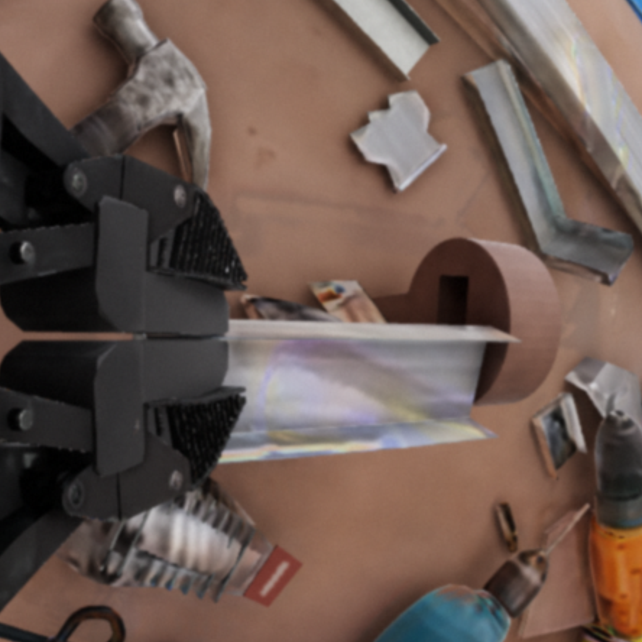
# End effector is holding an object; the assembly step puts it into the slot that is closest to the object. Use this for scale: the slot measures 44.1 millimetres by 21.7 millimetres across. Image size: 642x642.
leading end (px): (493, 381)
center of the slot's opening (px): (450, 322)
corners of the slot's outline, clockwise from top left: (439, 274), (468, 275), (462, 372), (434, 366)
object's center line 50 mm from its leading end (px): (396, 385)
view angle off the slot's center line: 52°
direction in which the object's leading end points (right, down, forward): [0.81, 0.00, 0.58]
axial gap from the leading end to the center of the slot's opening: 1.8 mm
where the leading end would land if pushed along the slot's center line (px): (496, 381)
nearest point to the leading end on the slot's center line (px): (447, 322)
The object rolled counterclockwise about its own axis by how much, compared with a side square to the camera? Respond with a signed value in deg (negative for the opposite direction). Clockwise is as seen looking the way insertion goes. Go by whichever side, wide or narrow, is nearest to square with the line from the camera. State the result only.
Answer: -22
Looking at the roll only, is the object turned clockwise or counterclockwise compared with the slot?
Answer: clockwise
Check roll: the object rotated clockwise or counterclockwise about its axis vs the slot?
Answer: clockwise
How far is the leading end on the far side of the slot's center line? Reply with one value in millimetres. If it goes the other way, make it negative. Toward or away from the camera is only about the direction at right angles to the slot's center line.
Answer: -31.5
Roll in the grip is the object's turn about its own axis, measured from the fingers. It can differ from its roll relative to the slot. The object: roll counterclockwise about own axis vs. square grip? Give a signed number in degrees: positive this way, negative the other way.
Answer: -18
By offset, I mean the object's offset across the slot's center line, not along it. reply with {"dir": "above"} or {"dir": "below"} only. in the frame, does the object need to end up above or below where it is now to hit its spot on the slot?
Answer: {"dir": "above"}
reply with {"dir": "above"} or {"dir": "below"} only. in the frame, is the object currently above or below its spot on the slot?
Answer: {"dir": "below"}
